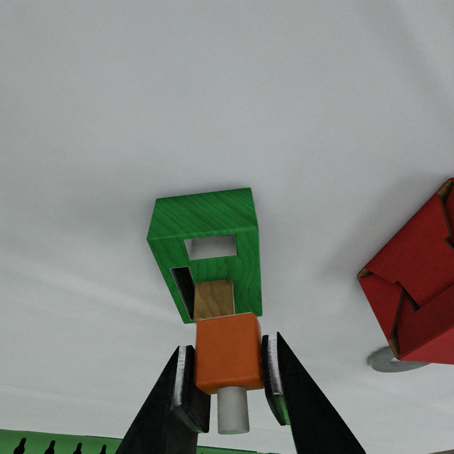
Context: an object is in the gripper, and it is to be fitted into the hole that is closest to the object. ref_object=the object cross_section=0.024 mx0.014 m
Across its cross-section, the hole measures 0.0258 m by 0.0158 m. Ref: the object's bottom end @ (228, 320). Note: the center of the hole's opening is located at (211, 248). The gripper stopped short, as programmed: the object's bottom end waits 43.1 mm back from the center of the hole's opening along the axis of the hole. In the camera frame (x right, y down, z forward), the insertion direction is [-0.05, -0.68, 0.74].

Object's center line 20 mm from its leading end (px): (231, 375)
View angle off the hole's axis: 47°
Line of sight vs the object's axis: 67°
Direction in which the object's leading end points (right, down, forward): [-0.04, -0.74, 0.67]
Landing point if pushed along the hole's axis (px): (224, 243)
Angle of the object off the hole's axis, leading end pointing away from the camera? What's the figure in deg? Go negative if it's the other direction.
-5
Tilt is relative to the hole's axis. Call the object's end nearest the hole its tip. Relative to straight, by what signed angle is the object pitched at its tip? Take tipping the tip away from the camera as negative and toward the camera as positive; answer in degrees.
+5°
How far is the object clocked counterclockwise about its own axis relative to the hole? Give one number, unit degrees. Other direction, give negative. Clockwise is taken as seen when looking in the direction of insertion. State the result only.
8
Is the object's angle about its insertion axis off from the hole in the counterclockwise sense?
Yes.
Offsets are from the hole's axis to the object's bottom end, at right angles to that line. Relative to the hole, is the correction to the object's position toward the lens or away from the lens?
Away from the lens
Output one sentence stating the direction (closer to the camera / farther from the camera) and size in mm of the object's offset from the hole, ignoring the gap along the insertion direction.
The object is 3.6 mm closer to the camera.
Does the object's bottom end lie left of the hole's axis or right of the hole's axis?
Right
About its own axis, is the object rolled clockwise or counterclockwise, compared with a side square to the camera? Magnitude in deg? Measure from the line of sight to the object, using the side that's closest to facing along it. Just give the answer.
13° counterclockwise
